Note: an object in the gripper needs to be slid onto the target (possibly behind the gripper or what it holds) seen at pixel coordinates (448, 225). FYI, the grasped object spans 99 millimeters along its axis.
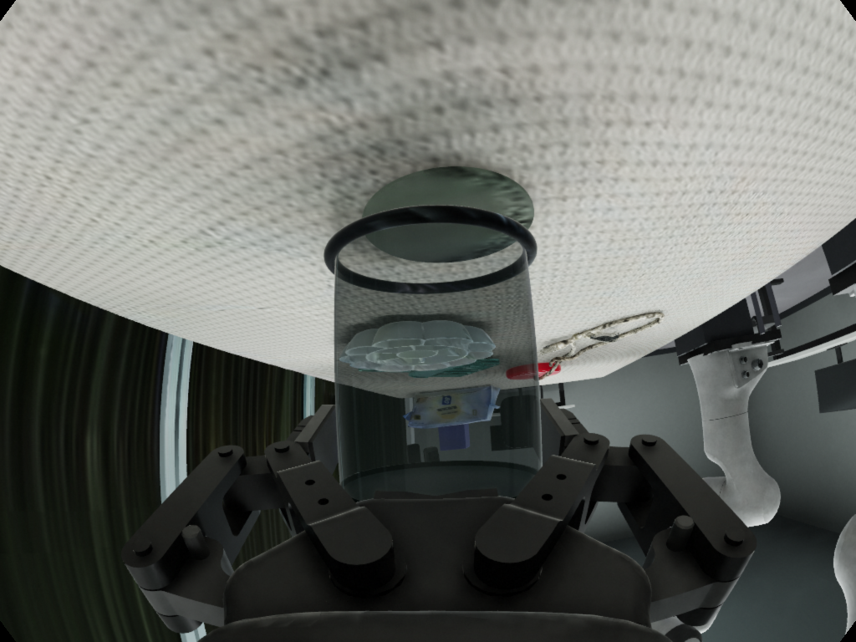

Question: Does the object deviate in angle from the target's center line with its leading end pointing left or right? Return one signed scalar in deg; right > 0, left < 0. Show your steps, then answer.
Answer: Leading end at [429, 253]
50 mm back along its center line: [435, 369]
If it were straight, that would be at [436, 368]
The difference has a component of 1.6 px left
At about 2.52 px/mm, that's 1.6 / 2.52 = 0.6 mm
Its tail end leans asin(0.6 / 50) = 1° that way, so its leading end points right
Answer: 1
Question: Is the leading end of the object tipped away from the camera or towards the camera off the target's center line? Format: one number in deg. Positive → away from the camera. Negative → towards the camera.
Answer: -5
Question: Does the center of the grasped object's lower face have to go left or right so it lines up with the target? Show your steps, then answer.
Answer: Leading end at [429, 253], target at [448, 225]
Gap along the axis ≈ 13.4 mm
Pushed straight on, it lands at [428, 227]
Its miss has a component of 20.6 px left
Scale that way ≈ 2.22 px/mm
Offset = 20.6 / 2.22 = 9.3 mm
Answer: right
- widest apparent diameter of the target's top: 173 px
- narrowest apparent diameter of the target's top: 91 px
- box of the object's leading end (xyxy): [326, 200, 531, 284]
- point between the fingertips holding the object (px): [437, 420]
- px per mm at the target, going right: 2.2
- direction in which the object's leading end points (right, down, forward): [-0.04, -0.98, 0.20]
